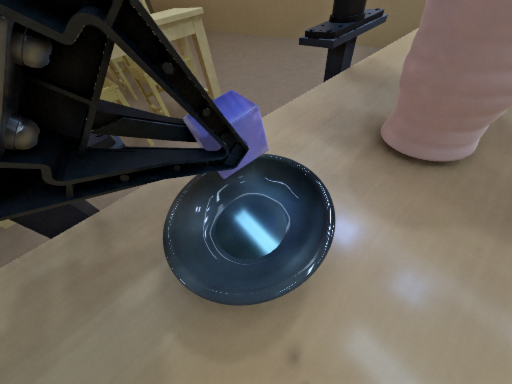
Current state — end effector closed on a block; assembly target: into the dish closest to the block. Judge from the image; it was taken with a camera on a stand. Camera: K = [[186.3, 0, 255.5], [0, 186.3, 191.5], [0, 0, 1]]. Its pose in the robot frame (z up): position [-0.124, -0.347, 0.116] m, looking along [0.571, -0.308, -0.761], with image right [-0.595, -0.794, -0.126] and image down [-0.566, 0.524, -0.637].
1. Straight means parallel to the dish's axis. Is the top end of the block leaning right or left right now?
Left
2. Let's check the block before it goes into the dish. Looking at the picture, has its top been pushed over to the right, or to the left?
Left
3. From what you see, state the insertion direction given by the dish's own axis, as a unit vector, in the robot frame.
[0.00, 0.00, -1.00]
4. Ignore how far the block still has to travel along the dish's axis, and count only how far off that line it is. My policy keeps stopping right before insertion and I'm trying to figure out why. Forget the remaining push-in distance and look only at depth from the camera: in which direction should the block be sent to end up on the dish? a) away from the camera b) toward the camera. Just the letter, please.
b
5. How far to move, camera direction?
31.2 mm toward the camera.
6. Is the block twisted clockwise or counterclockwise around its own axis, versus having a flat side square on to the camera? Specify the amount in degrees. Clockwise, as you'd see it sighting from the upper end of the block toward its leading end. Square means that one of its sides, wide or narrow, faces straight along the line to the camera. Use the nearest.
Counterclockwise, 14 deg
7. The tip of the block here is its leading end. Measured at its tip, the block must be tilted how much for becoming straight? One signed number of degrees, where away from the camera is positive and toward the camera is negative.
-3°
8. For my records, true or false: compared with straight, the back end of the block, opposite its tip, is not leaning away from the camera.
True
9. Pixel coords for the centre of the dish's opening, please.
[245, 206]
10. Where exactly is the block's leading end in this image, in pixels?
[236, 153]
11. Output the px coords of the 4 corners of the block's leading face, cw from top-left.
[205, 156], [246, 130], [270, 150], [224, 180]
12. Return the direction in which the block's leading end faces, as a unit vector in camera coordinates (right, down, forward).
[0.24, 0.56, 0.80]
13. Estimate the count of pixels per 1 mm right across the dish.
1.8
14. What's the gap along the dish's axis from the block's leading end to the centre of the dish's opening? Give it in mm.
12.3 mm
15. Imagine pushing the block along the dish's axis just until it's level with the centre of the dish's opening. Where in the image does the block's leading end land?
[240, 168]
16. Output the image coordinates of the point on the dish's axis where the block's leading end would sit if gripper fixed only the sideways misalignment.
[240, 192]
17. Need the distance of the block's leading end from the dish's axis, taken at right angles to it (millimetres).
31.4 mm
